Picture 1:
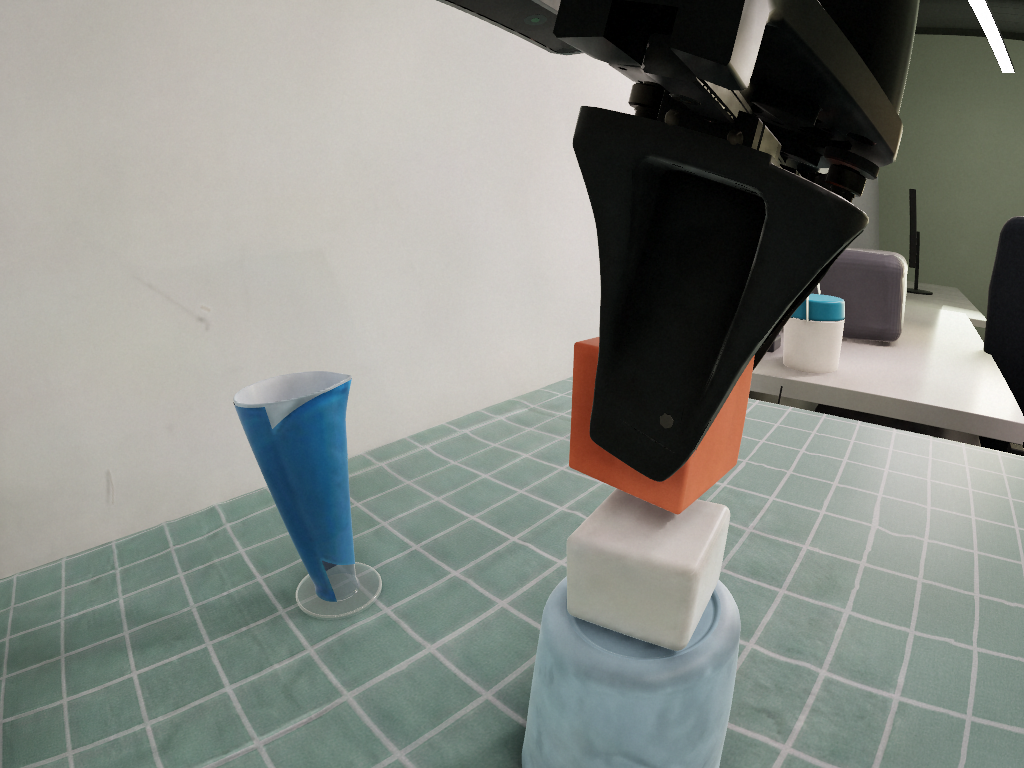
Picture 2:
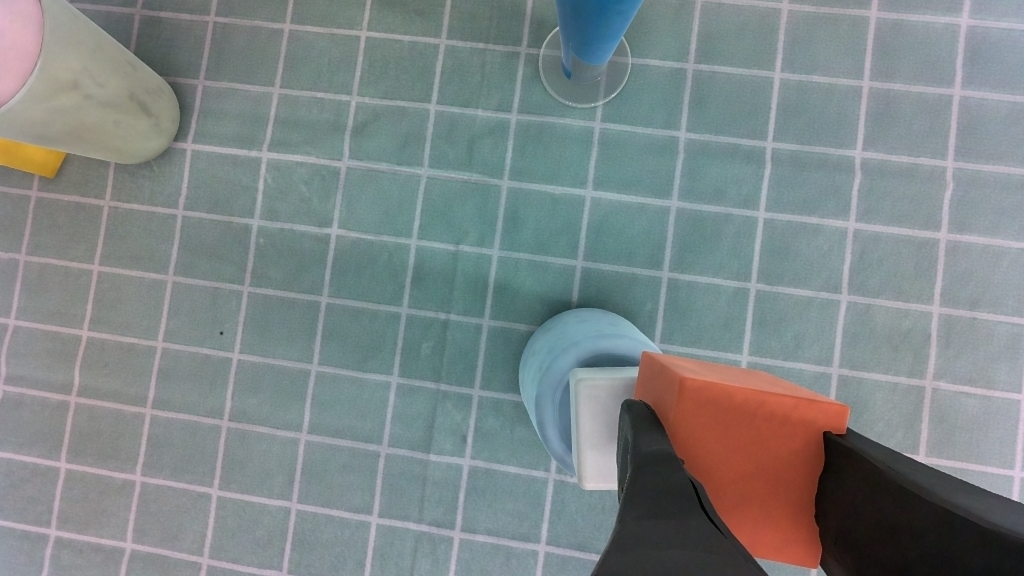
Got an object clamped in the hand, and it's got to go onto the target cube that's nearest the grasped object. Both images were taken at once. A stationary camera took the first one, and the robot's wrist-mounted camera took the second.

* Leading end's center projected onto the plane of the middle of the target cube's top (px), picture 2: x=683, y=414
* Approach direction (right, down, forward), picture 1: [0.06, 0.95, 0.29]
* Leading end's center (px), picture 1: x=655, y=467
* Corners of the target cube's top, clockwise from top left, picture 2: x=576, y=380, x=684, y=378, x=689, y=490, x=580, y=491
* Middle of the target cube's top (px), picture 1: x=653, y=520
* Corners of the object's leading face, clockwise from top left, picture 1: x=567, y=467, x=638, y=430, x=737, y=465, x=678, y=517

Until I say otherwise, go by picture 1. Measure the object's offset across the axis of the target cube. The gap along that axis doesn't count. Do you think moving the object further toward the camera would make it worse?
No

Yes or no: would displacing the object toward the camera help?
Yes
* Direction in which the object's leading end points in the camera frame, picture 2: [0.05, -0.02, 1.00]
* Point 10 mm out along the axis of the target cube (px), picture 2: x=639, y=445
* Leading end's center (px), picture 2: x=691, y=420

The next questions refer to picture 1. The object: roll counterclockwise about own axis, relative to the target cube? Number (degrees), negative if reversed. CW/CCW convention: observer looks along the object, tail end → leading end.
-12

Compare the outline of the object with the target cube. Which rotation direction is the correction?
Counterclockwise
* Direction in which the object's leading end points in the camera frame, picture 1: [0.00, 0.95, 0.32]
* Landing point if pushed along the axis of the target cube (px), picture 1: x=654, y=488

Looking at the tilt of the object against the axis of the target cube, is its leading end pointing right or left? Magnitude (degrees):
Left, 4°

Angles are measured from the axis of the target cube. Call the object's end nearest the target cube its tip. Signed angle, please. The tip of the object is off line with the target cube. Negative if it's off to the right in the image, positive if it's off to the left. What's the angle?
4°
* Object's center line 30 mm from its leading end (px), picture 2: x=739, y=464
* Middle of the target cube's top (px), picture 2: x=632, y=434
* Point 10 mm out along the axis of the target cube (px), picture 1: x=656, y=486

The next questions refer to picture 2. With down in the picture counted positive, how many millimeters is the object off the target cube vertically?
-6.3 mm

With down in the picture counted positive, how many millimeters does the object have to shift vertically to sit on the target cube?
6.3 mm
